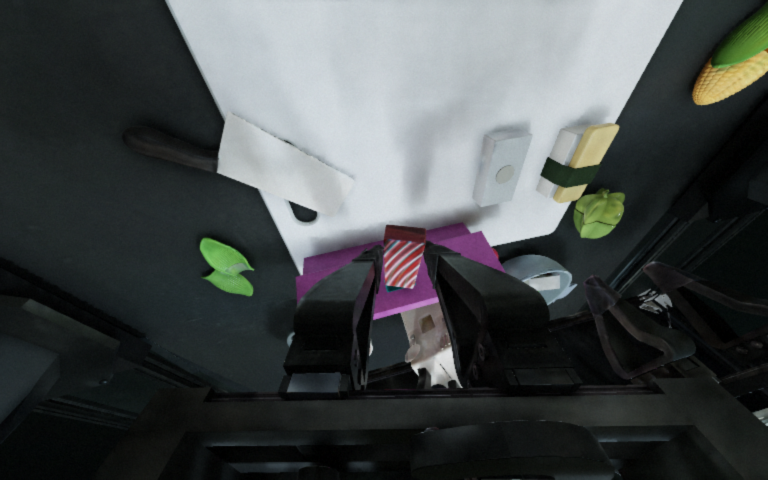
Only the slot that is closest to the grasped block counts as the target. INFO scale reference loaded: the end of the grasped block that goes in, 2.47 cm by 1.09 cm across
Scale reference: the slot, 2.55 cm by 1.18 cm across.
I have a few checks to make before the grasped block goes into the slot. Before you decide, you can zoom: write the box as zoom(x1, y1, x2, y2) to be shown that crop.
zoom(340, 220, 460, 340)
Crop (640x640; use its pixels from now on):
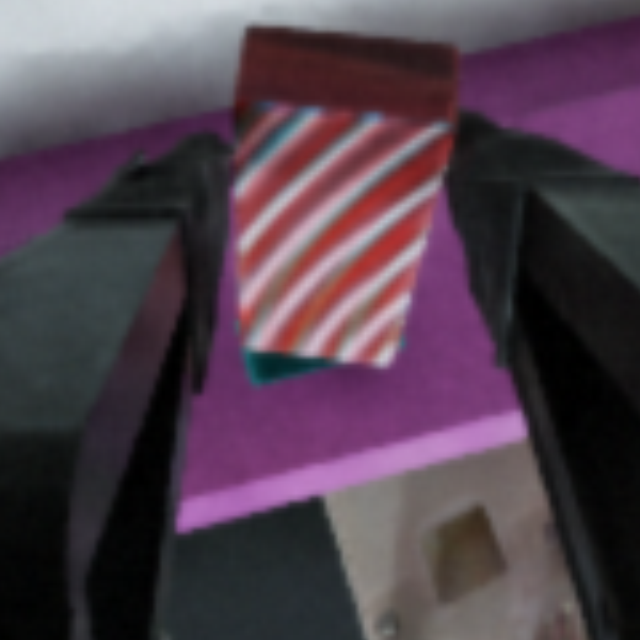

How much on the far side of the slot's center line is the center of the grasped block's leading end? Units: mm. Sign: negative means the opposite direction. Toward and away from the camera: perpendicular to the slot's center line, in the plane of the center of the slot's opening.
-5

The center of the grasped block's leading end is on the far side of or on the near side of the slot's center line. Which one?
near side

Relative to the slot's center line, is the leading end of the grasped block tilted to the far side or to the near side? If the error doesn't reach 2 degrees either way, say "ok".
ok

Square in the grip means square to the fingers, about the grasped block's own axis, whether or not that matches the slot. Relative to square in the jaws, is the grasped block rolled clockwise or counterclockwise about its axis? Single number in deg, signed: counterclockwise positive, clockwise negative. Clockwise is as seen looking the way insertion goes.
-9

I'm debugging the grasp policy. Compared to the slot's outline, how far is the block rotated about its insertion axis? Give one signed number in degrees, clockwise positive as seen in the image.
22°

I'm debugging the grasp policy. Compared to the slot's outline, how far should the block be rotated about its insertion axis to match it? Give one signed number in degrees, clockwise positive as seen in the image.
-22°

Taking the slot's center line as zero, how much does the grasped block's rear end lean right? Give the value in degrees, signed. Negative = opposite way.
1

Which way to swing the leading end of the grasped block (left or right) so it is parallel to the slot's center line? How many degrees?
1 degree right
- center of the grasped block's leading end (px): [318, 326]
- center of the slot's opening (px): [319, 333]
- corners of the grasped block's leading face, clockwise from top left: [247, 286], [396, 304], [391, 367], [238, 348]
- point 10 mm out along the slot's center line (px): [320, 312]
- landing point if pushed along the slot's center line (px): [316, 361]
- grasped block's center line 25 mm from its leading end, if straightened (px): [321, 263]
